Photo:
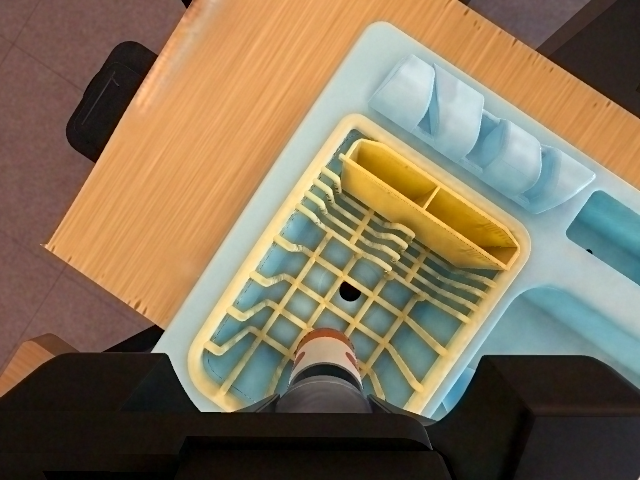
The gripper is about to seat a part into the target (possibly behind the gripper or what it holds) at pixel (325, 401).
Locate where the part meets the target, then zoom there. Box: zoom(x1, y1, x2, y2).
zoom(240, 250, 460, 470)
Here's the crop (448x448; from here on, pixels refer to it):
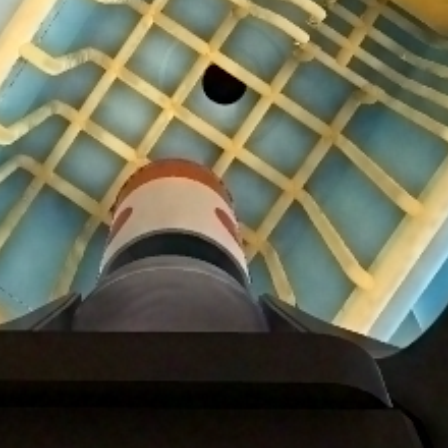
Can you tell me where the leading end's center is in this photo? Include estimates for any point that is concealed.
(169, 330)
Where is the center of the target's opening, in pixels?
(173, 307)
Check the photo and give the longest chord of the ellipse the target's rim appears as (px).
154 px
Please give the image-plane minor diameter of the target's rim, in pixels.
149 px
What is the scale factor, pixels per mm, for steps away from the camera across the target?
3.6
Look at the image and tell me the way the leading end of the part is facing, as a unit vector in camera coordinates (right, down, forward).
[0.00, -0.24, 0.97]
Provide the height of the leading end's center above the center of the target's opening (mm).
23.1 mm
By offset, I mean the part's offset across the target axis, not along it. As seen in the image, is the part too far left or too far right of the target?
Too far left
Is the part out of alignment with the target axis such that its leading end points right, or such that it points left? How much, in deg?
left, 2°
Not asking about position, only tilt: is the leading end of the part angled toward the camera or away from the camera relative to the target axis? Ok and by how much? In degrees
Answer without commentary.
toward, 12°
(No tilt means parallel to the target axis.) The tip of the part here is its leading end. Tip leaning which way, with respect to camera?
Toward the camera.
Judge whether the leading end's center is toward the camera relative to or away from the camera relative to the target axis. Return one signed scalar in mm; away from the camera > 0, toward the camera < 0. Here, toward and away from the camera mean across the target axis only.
-8.8
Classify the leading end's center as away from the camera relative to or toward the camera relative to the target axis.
toward
